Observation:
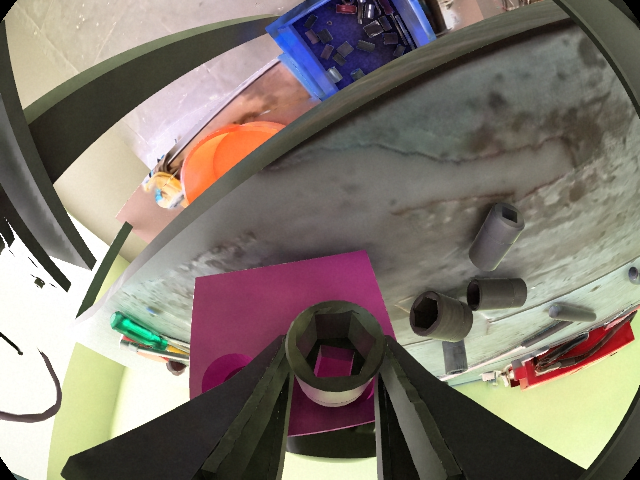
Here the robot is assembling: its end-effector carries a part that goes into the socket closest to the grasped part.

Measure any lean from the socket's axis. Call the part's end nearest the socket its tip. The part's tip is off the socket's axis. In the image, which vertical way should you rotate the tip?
Up

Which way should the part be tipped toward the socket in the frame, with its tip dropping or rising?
rising

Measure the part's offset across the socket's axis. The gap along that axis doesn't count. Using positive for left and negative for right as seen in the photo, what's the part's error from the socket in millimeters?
+4.3 mm

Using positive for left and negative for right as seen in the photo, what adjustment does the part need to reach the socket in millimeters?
-4.3 mm

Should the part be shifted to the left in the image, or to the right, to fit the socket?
It should be shifted to the right.

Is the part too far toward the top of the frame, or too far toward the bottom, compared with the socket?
Too far toward the bottom

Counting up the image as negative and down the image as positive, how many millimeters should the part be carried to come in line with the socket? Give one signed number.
-1.4 mm

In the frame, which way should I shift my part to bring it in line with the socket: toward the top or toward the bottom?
top
